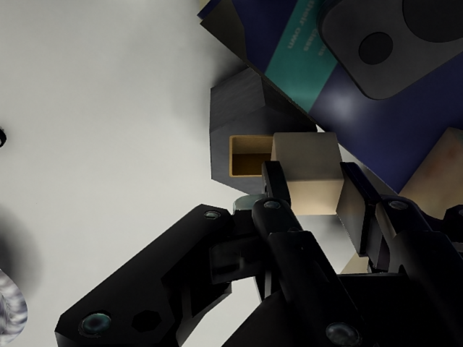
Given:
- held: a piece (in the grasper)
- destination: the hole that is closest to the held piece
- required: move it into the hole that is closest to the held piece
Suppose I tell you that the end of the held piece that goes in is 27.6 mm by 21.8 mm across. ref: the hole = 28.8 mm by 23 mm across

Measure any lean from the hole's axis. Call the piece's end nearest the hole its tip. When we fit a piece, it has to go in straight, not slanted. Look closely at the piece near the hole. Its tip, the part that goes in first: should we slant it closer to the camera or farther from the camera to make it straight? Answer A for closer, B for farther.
B
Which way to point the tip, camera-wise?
Away from the camera.
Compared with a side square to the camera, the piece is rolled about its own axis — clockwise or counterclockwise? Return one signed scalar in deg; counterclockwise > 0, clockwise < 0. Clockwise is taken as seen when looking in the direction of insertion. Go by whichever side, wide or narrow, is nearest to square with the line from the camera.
-16
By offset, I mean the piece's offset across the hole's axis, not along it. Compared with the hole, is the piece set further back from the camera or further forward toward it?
Further forward
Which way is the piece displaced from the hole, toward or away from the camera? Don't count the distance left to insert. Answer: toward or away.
toward
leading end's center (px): (301, 149)
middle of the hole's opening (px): (262, 156)
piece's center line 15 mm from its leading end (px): (306, 173)
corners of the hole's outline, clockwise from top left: (231, 137), (294, 136), (290, 174), (231, 175)
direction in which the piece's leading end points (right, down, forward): [-0.03, -0.72, 0.70]
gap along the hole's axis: 5.9 mm
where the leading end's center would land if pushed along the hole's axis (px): (299, 142)
